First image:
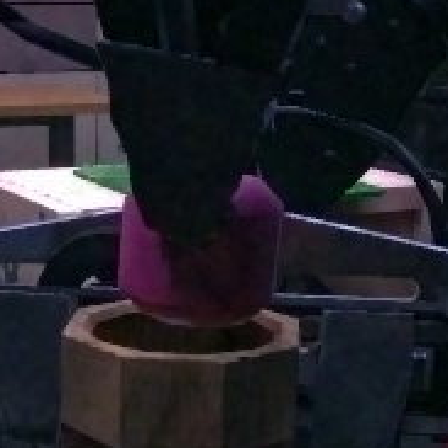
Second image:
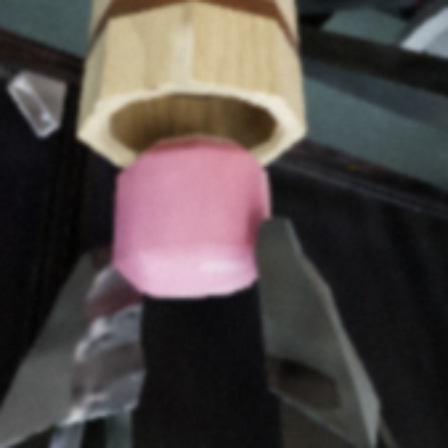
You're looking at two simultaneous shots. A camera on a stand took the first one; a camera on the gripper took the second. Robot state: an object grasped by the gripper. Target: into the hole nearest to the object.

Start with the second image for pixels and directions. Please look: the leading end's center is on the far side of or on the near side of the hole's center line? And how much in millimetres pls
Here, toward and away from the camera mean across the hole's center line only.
Far side, 2.0 mm
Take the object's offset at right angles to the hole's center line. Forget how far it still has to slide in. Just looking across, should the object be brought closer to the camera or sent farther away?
closer
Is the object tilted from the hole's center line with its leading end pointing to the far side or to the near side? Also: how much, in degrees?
Near side, 3°
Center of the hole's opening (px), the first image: [183, 326]
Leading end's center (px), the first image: [194, 313]
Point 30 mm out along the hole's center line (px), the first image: [187, 161]
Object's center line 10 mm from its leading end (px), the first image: [199, 259]
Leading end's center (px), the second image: [193, 152]
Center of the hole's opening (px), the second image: [192, 135]
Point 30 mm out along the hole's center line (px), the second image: [190, 298]
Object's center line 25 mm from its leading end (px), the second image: [195, 288]
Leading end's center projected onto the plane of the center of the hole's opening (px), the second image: [193, 139]
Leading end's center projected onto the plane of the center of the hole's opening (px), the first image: [194, 327]
